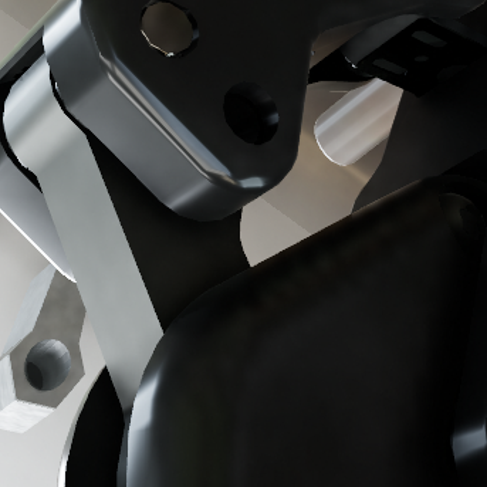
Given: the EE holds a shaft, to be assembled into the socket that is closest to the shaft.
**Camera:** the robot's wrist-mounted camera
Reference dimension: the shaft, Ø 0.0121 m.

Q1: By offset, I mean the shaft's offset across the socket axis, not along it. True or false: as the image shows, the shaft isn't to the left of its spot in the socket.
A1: True
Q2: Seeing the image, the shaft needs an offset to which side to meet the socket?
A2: The left
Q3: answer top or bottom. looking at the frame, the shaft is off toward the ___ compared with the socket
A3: top
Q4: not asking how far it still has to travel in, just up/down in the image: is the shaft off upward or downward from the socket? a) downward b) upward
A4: b
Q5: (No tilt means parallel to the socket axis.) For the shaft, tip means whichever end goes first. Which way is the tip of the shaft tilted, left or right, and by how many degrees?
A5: Left, 5 degrees
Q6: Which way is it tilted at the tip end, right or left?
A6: left
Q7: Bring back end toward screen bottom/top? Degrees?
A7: Toward screen bottom, 7°
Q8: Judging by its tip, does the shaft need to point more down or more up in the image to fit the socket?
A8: up
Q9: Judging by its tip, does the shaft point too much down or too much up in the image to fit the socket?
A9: down
